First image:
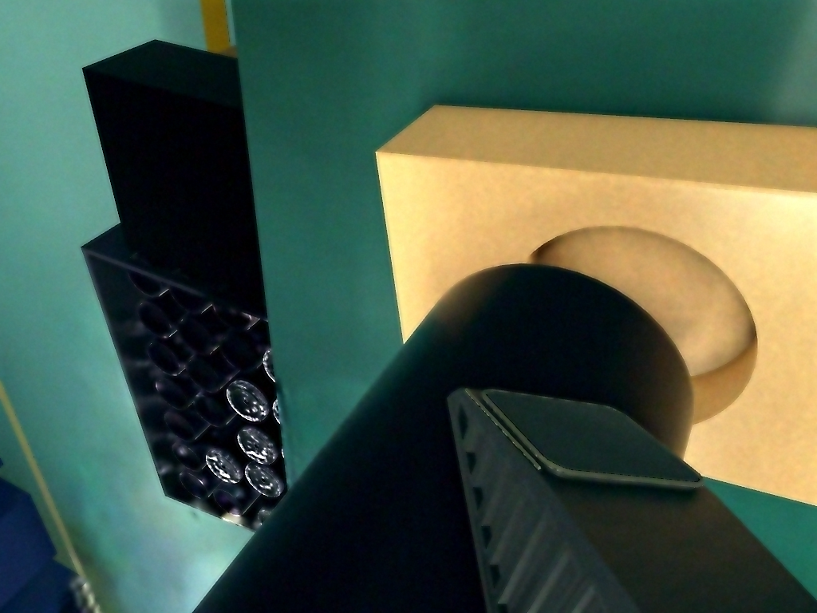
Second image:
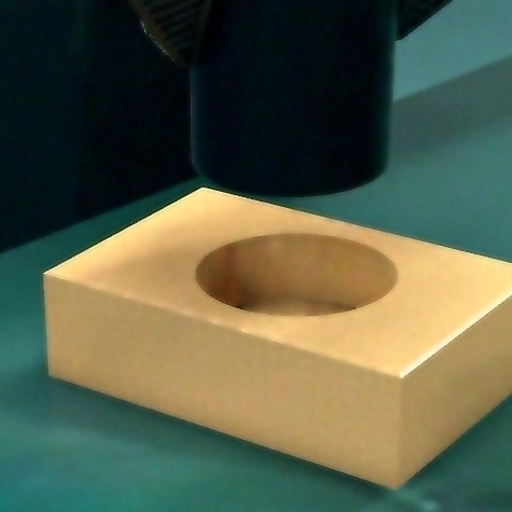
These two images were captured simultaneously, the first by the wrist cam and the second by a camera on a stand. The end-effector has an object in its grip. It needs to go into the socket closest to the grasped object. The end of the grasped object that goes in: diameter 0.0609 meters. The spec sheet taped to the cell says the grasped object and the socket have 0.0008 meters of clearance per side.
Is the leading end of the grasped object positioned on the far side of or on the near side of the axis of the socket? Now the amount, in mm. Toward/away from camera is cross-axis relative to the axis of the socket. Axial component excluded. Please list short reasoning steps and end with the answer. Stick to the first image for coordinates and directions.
The first image: leading end at [550, 380], socket at [622, 335]
The second image: leading end at [290, 159], socket at [296, 272]
Let g be the gap along the axis, d the offset away from the first image's camera, and s the offset to the right in the first image
s ≈ -10.4 mm
In the first image it looks 15.4 mm out along the axis: 0.62 g + 0.79 d + 0.03 s = 15.4
In the second image it looks 34.6 mm out along the axis: 0.91 g - 0.26 d - 0.32 s = 34.6
Solving: g = 32.7 mm, d = -5.8 mm
=> near side, 5.8 mm
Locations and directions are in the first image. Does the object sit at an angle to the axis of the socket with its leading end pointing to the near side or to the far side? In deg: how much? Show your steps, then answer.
Leading end at [550, 380]
50 mm back along its center line: [459, 558]
If it were straight, that would be at [457, 556]
The difference has a component of 0.9 px to the far side
At about 3.15 px/mm, that's 0.9 / 3.15 = 0.3 mm
Its tail end leans asin(0.3 / 50) = 0° that way
=> 0°
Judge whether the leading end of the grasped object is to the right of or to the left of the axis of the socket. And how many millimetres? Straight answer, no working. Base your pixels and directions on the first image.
left, 10.4 mm
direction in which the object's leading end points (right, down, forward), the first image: [0.45, -0.54, 0.71]
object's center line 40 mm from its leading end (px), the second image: [292, 33]
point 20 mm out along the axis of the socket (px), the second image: [297, 213]
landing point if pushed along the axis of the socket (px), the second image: [289, 257]
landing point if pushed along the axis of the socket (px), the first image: [592, 301]
